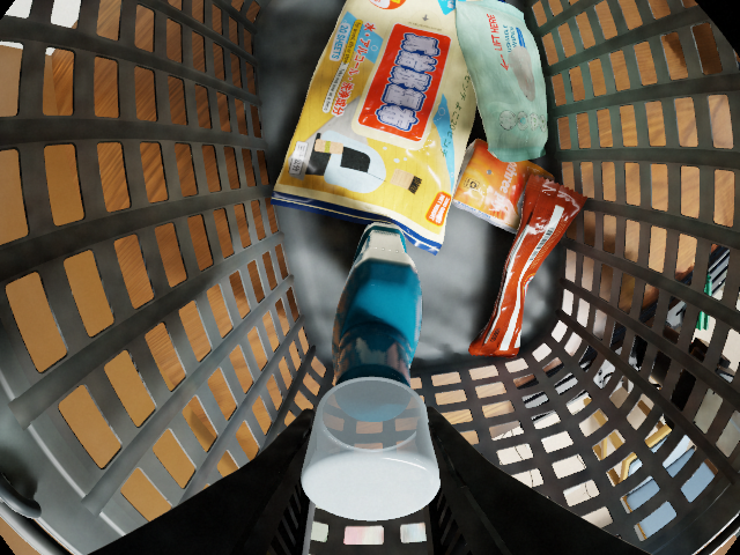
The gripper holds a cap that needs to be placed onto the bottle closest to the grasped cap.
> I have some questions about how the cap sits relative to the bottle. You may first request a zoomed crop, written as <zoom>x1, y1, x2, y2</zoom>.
<zoom>290, 290, 510, 510</zoom>
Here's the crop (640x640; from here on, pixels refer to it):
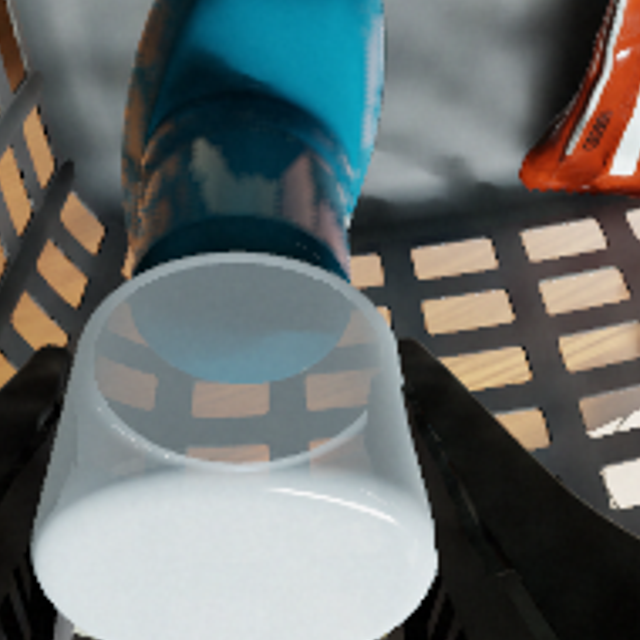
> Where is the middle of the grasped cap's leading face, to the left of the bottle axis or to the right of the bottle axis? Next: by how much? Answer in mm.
0 mm
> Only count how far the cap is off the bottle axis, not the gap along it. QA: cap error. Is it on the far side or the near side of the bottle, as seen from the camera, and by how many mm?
Near side, 2 mm
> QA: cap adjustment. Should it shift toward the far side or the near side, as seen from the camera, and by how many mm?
Far side, 2 mm
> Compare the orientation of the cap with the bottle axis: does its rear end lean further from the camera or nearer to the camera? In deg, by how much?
0°
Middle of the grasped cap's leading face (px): (237, 373)
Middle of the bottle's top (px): (240, 312)
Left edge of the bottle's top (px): (127, 306)
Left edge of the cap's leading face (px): (77, 365)
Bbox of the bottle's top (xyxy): [128, 222, 352, 389]
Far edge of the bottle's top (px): (236, 390)
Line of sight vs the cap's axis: 45°
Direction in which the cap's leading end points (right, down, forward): [0.02, -0.32, 0.95]
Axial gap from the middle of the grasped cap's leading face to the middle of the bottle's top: 12 mm
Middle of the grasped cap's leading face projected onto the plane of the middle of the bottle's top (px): (240, 302)
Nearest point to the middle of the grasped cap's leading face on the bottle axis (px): (237, 384)
